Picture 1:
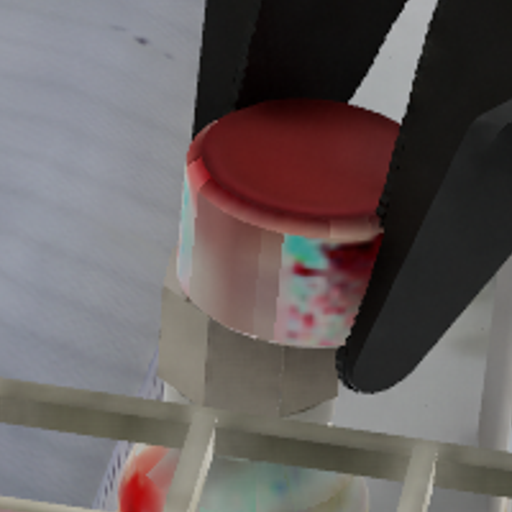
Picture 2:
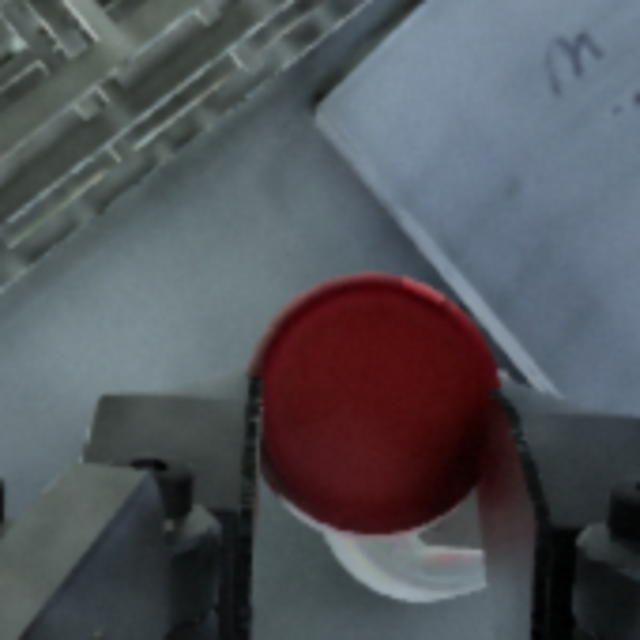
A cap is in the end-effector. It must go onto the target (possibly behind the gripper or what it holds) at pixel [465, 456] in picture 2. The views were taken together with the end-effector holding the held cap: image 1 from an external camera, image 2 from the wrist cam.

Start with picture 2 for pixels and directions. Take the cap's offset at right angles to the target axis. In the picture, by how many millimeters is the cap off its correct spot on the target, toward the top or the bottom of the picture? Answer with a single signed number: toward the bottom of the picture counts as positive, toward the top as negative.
-3.3 mm
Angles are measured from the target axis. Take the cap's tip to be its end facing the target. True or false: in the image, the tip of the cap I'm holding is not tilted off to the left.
True
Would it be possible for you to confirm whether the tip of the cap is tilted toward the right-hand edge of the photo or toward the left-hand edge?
It is tilted toward the right-hand edge.
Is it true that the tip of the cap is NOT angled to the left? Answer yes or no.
yes
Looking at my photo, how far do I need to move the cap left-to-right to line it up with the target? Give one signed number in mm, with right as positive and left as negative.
+9.4 mm
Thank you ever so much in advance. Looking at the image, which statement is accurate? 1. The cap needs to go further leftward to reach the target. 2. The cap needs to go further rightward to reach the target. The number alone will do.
2
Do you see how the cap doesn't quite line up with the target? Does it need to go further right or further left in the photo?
It needs to go further right.
